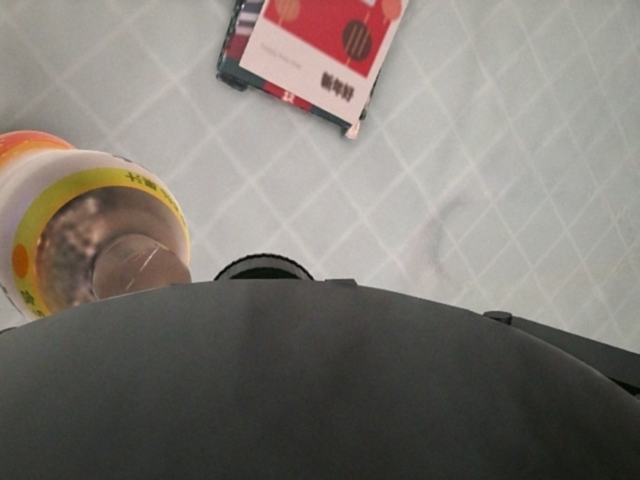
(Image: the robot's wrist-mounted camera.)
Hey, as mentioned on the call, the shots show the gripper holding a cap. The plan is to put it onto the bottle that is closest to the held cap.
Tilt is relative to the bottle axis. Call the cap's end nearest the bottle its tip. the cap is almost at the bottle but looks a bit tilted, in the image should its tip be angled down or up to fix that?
its tip should be angled up.
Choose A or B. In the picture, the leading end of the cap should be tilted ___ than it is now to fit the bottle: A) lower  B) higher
B
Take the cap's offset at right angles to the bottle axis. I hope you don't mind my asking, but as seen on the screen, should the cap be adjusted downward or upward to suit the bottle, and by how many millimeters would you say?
Downward, 3 mm
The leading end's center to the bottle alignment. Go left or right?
Left
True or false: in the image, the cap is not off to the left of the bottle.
True
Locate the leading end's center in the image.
(264, 312)
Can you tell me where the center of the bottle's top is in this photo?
(151, 289)
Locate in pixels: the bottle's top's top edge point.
(148, 247)
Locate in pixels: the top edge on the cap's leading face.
(263, 252)
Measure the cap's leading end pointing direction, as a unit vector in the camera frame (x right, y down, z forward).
[-0.08, -0.14, 0.99]
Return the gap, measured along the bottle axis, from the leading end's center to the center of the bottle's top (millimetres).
41
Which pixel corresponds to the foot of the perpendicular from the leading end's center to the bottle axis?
(207, 334)
